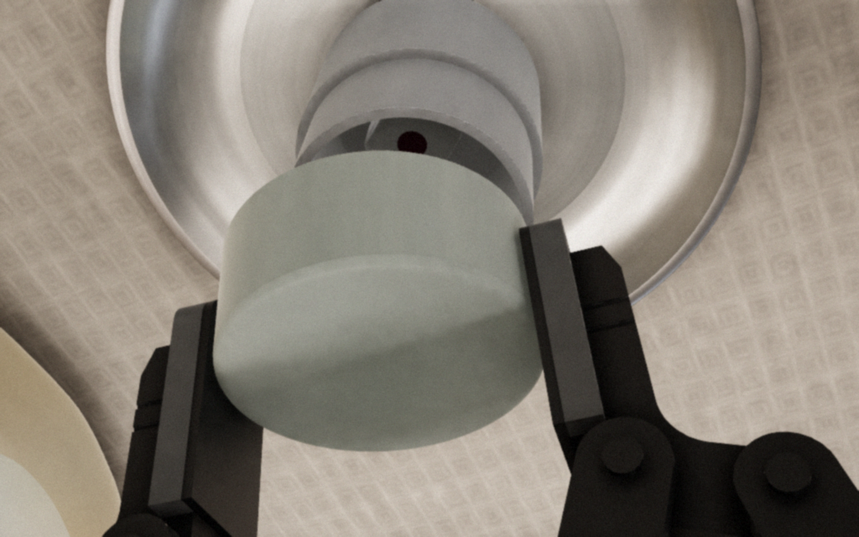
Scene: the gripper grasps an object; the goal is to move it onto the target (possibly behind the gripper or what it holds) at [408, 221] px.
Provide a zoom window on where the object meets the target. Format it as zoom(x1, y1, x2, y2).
zoom(140, 20, 650, 530)
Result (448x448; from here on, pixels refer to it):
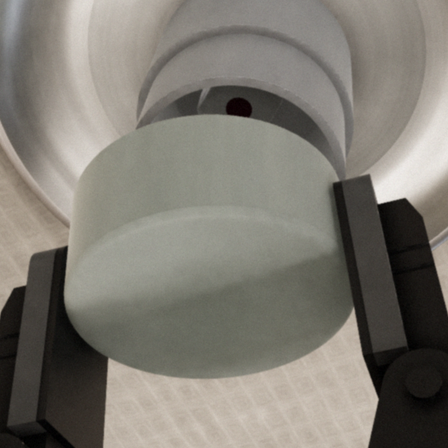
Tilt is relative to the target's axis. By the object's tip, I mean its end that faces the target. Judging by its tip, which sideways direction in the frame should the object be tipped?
Right
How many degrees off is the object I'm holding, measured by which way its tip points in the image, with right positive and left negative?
-10°
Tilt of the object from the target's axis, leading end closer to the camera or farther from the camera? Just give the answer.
closer
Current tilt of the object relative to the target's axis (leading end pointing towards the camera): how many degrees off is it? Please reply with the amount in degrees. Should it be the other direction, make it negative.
13
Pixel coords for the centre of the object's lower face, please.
(209,212)
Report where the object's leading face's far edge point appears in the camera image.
(190,290)
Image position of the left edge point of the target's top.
(126,155)
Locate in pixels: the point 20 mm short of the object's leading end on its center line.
(212,297)
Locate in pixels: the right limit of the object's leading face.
(339,218)
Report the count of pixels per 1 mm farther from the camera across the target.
4.1
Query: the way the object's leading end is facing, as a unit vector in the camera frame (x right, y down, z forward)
[-0.07, -0.76, 0.64]
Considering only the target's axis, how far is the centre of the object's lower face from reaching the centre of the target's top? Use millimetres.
14 mm
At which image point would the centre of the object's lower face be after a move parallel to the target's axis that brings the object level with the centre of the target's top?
(216,174)
